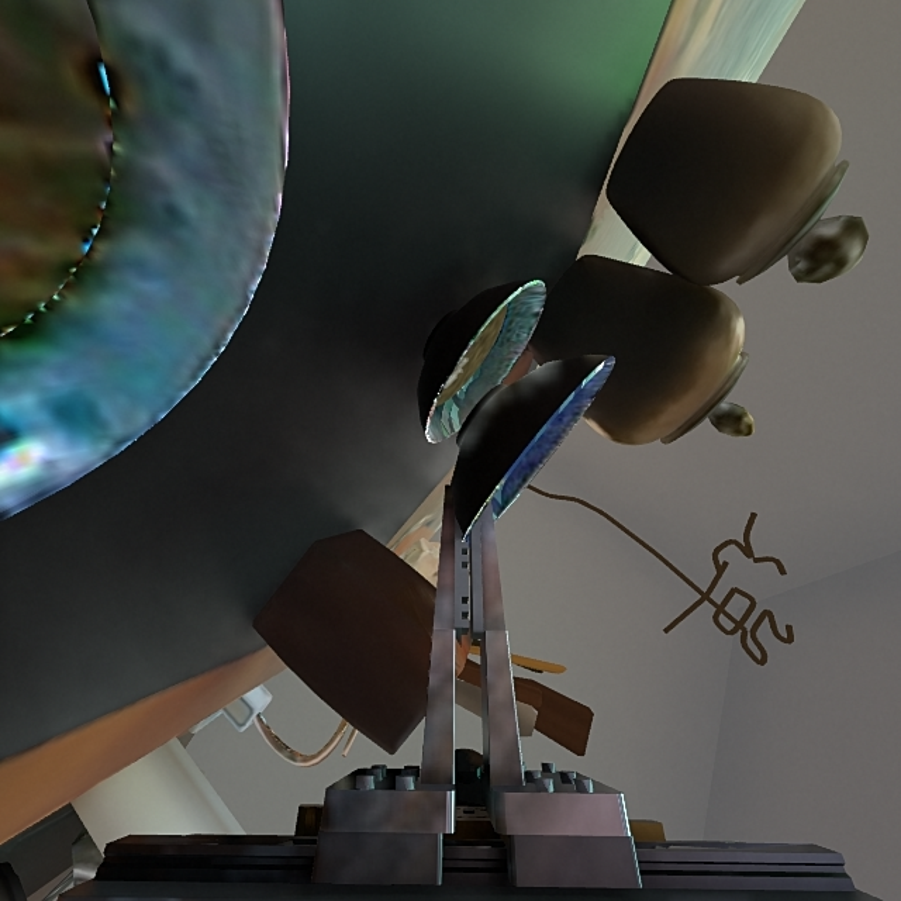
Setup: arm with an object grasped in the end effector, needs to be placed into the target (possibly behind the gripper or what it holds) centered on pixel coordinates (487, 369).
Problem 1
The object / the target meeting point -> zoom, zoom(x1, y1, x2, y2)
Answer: zoom(200, 220, 590, 610)
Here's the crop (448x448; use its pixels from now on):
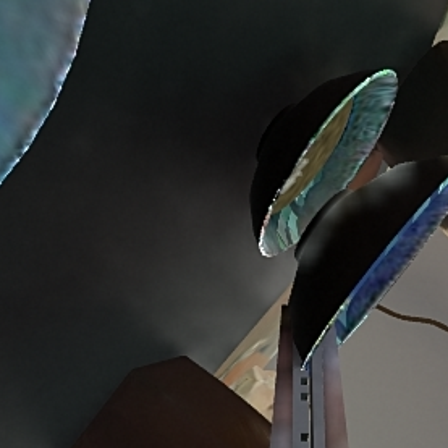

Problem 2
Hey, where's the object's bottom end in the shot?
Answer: (323, 225)

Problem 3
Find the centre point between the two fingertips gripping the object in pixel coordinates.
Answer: (306, 317)

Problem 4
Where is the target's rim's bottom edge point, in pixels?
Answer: (271, 253)

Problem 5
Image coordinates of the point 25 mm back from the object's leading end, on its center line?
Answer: (383, 271)

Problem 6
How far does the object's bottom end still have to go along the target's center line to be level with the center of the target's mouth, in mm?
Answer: 16.3 mm

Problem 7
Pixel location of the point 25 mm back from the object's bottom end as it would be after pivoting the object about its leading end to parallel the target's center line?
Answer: (384, 271)

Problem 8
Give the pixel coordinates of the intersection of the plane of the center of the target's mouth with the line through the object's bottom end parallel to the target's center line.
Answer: (285, 196)

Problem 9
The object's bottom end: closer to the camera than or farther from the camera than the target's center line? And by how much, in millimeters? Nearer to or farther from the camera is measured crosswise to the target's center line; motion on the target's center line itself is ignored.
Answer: Unclear from this view: probably between 39.0 mm closer and 27.0 mm closer. A closer look or another angle would help.

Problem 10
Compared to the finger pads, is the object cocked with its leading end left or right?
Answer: Left

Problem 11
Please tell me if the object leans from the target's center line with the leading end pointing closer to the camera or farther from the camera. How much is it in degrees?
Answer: Farther, 4.1 degrees

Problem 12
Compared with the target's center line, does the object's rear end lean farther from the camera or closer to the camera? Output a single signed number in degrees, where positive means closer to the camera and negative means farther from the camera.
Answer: +4.1
